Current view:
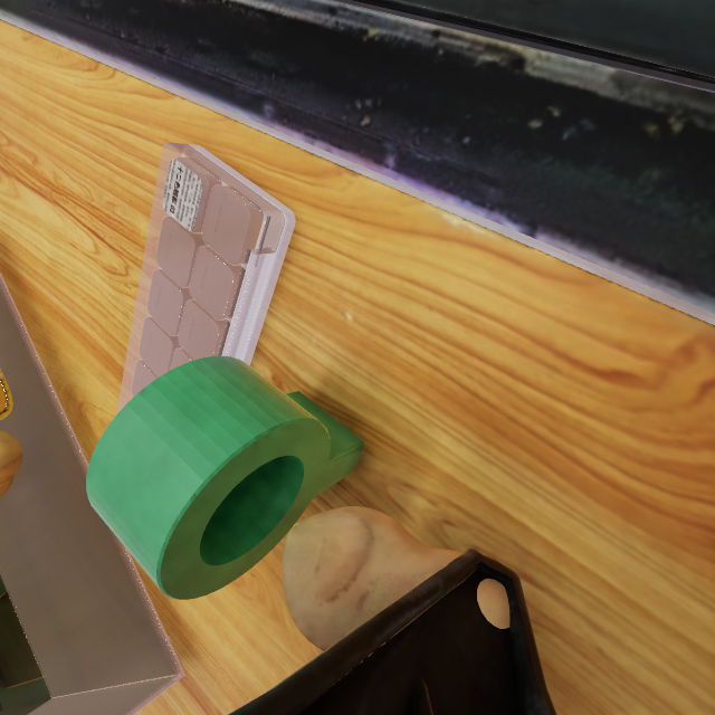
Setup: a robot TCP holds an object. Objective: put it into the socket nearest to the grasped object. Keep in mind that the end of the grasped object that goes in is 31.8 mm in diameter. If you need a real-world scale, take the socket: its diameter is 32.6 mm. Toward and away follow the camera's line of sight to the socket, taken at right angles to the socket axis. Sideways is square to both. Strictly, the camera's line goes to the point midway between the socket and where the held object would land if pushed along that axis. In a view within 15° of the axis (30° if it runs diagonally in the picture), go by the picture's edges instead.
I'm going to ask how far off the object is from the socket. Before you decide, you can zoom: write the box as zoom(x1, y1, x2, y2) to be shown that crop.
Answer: zoom(130, 310, 480, 660)
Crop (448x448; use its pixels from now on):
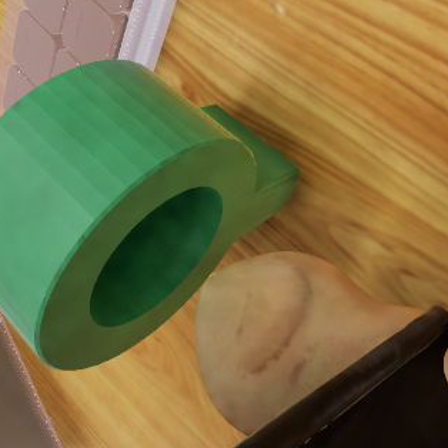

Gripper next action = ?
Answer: Swing the object's tail end 6° toward the bottom of the picture and 7° nearer to the camera, pivoting on its leading end. Move the object 2.2 mm toward the bottom of the picture. Then slide it straight in.

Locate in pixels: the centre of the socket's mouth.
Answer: (161, 256)

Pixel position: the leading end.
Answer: (206, 283)

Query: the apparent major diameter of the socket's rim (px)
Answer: 179

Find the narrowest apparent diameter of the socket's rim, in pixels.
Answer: 72

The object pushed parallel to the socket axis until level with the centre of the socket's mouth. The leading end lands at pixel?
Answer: (168, 247)

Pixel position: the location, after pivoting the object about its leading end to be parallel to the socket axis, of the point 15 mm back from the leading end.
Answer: (264, 338)
